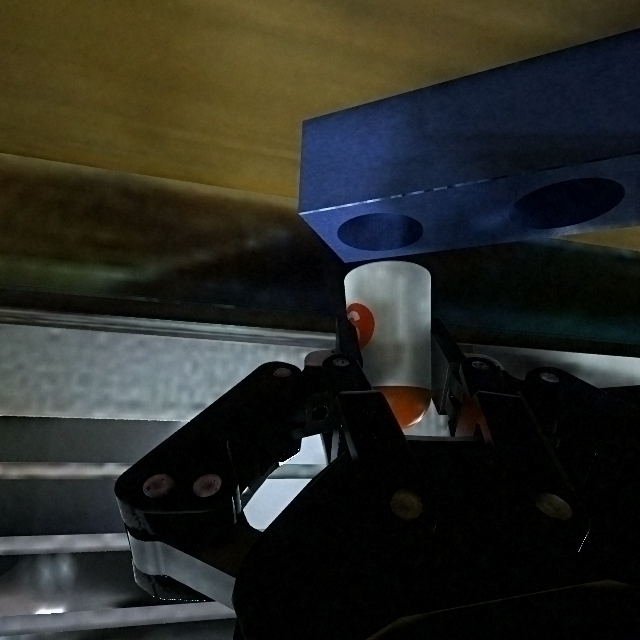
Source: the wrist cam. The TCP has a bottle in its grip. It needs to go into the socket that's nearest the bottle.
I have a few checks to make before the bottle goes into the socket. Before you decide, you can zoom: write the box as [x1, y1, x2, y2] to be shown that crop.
[190, 140, 510, 460]
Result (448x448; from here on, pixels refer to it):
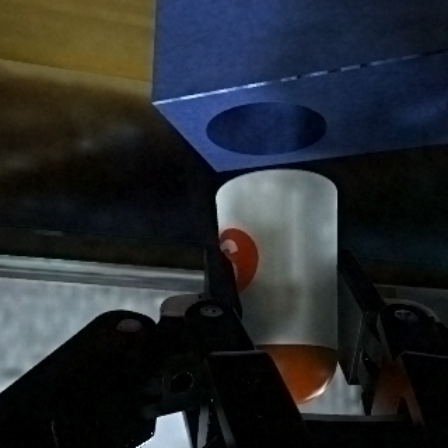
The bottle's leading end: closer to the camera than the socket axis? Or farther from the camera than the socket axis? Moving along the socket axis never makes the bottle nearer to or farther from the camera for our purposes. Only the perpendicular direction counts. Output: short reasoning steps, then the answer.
Leading end at x=275, y=194, socket at x=265, y=131
Gap along the axis ≈ 26.5 mm
Pushed straight in, it lands at x=274, y=111
Its miss has a component of 19.5 px closer to the camera
Scale that way ≈ 1.45 px/mm
Offset = 19.5 / 1.45 = 13.4 mm
Answer: Closer
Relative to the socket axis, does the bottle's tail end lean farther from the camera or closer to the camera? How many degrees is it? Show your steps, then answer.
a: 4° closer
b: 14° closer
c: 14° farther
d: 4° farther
If it were straight, the bottle would be seen about 70° from end-on
It's seen about 66° from end-on
Its tail end leans 70 - 66 = 4° closer to the camera, so its leading end points farther from the camera
Answer: a
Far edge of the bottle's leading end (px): x=275, y=216
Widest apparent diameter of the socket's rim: 121 px
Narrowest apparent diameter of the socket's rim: 53 px
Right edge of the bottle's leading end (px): x=336, y=191
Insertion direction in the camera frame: [0.03, -0.97, 0.24]
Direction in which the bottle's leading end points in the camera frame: [0.02, -0.95, 0.31]
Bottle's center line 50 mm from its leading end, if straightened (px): x=277, y=369
